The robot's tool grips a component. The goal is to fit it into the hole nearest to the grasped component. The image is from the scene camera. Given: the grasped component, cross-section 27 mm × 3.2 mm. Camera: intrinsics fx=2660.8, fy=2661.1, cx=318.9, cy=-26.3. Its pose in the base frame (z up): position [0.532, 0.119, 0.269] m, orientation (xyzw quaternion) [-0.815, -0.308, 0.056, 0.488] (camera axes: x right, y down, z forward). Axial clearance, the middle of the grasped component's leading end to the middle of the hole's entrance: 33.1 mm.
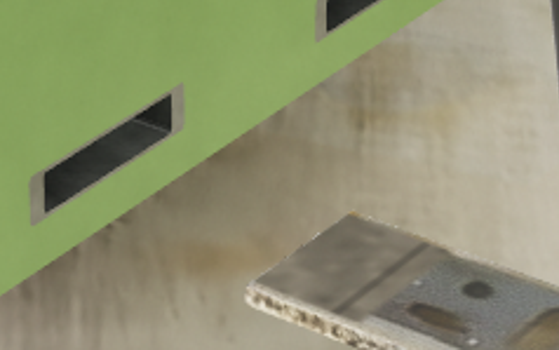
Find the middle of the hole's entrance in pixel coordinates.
(109,152)
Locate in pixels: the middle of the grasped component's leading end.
(299,255)
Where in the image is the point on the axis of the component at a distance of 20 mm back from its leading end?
(417,301)
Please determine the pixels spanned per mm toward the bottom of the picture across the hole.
6.8
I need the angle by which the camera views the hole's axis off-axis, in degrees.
57
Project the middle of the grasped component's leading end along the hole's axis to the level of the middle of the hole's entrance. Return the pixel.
(115,188)
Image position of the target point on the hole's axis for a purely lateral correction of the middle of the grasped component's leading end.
(295,218)
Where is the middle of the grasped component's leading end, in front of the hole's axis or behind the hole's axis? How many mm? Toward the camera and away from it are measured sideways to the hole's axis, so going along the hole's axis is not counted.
4.9 mm behind
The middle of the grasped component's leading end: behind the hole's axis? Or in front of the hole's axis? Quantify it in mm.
4.9 mm behind
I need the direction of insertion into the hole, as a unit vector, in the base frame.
[-0.97, 0.00, -0.23]
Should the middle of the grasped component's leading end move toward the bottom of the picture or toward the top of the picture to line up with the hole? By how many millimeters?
4.8 mm up
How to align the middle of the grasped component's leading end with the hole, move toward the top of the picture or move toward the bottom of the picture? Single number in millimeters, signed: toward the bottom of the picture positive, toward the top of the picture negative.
-4.8
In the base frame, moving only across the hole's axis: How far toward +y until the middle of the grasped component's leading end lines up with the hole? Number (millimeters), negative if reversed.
-1.3
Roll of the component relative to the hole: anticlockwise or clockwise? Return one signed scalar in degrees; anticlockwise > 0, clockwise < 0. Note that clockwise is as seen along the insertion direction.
-1
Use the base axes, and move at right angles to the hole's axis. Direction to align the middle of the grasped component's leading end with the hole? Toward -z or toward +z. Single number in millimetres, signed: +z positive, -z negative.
+6.6
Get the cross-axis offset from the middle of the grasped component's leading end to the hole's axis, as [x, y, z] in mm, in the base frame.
[-1.5, -1.3, 6.6]
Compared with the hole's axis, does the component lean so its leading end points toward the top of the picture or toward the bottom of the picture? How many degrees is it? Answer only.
1° up
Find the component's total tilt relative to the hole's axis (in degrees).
1
